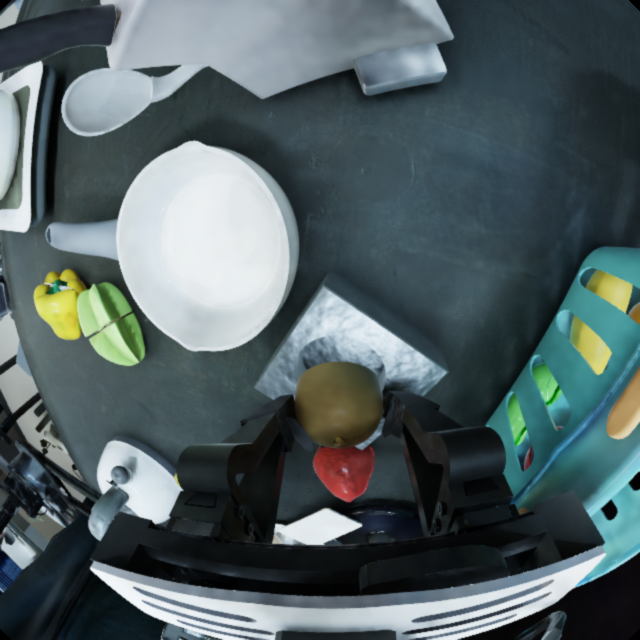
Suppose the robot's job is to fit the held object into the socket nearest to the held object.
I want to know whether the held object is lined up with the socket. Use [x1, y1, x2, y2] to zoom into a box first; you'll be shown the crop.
[200, 280, 370, 450]
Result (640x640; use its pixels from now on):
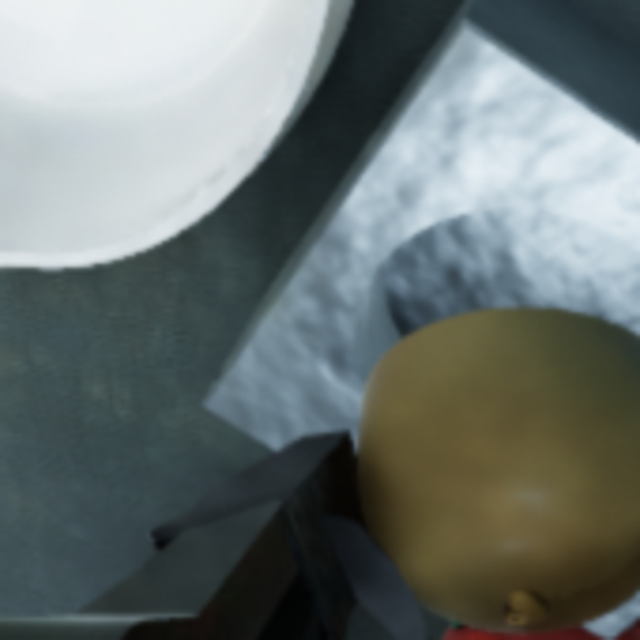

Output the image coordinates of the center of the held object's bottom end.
[519, 409]

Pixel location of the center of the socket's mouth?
[523, 365]

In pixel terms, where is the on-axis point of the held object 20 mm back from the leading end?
[524, 527]

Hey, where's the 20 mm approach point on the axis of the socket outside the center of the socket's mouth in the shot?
[506, 449]

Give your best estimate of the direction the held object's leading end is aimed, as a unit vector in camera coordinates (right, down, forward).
[0.00, -0.64, 0.77]

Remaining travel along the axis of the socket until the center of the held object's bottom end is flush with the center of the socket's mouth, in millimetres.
7.1 mm

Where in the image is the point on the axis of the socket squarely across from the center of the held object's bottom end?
[517, 393]

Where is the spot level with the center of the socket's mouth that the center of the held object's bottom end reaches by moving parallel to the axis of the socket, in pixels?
[524, 380]

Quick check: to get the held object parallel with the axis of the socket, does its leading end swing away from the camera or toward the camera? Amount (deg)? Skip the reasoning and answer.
15° away

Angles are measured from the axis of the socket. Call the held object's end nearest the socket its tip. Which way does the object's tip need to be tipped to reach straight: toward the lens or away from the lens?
Away from the lens, by 15°.

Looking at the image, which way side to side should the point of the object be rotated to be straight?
Right

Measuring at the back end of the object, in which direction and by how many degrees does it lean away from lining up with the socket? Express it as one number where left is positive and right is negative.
-11°

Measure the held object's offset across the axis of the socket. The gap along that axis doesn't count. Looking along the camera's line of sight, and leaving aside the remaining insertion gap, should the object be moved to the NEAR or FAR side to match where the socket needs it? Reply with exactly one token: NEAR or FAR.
NEAR

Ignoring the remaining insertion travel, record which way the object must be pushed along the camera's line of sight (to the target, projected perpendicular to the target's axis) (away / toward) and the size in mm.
Toward, 2.8 mm
